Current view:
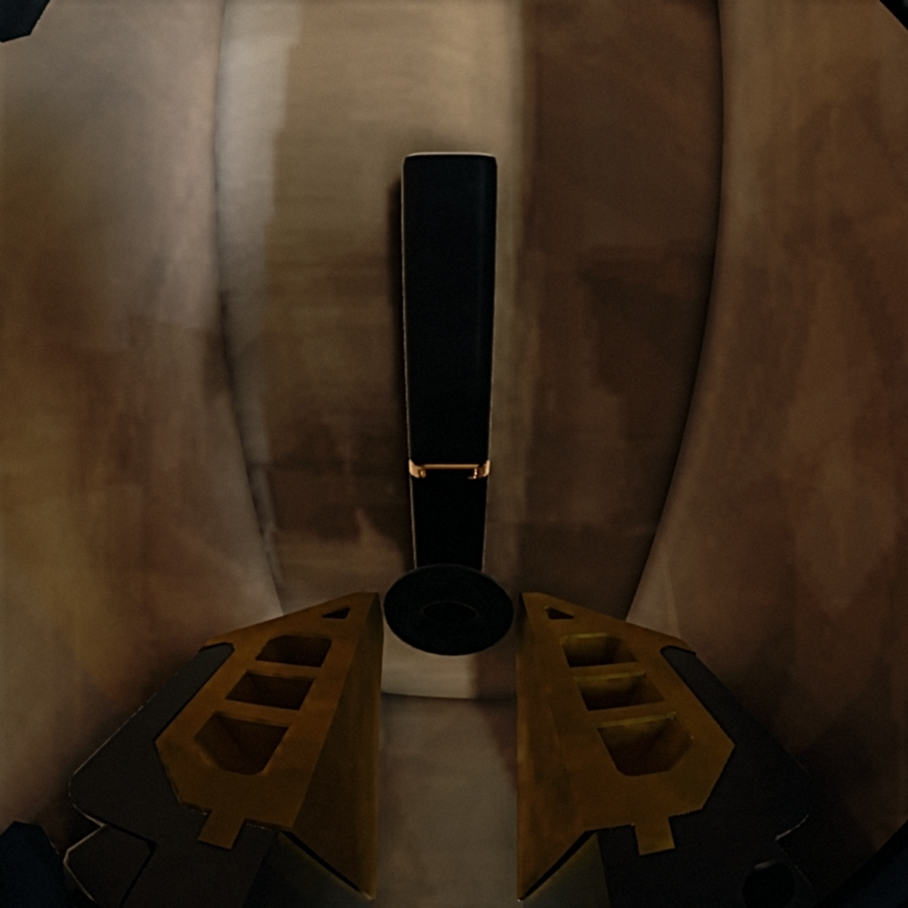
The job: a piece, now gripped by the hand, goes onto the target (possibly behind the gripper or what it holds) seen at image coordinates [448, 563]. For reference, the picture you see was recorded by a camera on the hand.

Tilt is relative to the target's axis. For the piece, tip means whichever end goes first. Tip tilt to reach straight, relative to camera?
5° away from the camera.
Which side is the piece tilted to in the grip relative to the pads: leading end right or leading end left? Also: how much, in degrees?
0°
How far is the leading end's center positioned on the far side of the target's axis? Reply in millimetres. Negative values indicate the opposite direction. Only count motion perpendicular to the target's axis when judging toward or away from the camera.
+6.9
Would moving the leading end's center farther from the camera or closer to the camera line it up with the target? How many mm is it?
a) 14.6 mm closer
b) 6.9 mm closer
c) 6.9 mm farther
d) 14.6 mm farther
b
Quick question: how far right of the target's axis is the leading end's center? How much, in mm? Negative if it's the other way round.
+0.3
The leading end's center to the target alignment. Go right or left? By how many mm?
0.3 mm left
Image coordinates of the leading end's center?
[449, 601]
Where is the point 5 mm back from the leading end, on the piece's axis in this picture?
[448, 620]
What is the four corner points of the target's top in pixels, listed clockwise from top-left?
[411, 466], [486, 467], [477, 634], [420, 633]
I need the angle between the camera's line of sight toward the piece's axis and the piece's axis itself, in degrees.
52
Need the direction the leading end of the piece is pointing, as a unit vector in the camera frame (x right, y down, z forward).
[0.01, -0.55, 0.84]
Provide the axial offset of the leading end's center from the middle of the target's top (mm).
4.3
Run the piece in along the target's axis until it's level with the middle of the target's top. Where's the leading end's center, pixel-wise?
[449, 587]
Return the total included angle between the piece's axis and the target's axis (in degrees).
5
